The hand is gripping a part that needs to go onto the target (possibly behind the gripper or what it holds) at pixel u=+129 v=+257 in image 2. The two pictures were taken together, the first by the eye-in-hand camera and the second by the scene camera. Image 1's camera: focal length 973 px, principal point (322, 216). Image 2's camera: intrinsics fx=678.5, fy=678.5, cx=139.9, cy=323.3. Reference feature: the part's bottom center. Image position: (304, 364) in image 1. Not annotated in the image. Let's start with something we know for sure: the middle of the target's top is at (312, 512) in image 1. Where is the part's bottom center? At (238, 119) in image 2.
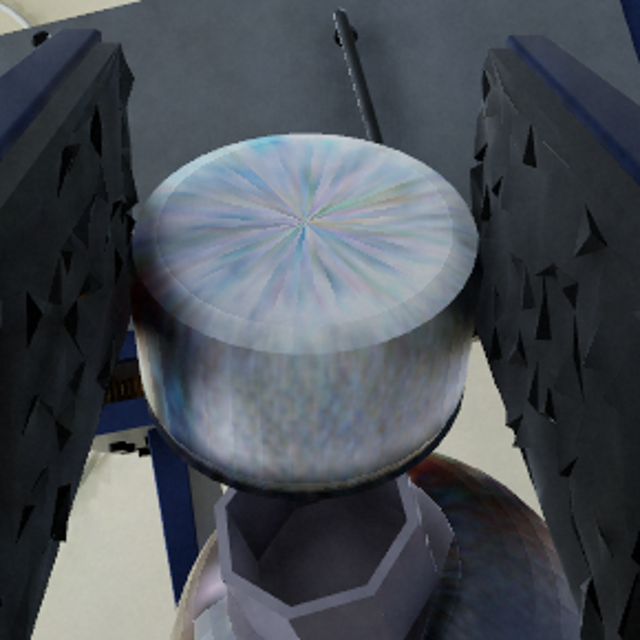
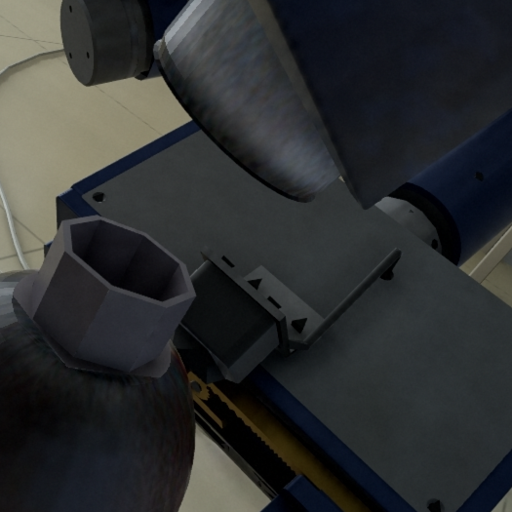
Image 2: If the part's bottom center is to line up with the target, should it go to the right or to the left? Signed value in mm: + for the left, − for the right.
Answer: 4.4
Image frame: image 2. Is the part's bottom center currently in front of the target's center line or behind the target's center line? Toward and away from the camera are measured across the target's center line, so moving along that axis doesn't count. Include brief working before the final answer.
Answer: Image 2: bottom at (238, 119), target at (129, 257)
Image 1: bottom at (304, 364), target at (312, 512)
Let g be the gap along the axis, d the offset away from image 2's camera, and s the offset to the right in image 2
s ≈ 4.4 mm
In image 2 it looks 25.2 mm out along the axis: 0.9 g + 0.44 d - 0.01 s = 25.2
In image 1 it looks 13.1 mm out along the axis: 0.55 g + 0.82 d + 0.16 s = 13.1
Solving: g = 30.7 mm, d = -5.5 mm
Answer: In front
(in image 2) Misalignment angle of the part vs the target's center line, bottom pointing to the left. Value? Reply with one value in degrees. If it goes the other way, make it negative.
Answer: 14
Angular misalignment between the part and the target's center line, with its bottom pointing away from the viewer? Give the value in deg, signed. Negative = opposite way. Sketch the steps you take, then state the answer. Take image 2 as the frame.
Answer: If it were straight, the part would be seen about 78° from end-on
It's seen about 75° from end-on
Its back end leans 78 - 75 = 3° toward the viewer, so its bottom points away from the viewer
Answer: 3
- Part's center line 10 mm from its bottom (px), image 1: (303, 291)
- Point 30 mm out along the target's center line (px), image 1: (244, 362)
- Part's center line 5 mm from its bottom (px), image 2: (263, 93)
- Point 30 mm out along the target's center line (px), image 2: (214, 101)
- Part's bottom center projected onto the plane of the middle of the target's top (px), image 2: (145, 282)
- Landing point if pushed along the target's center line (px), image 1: (365, 520)
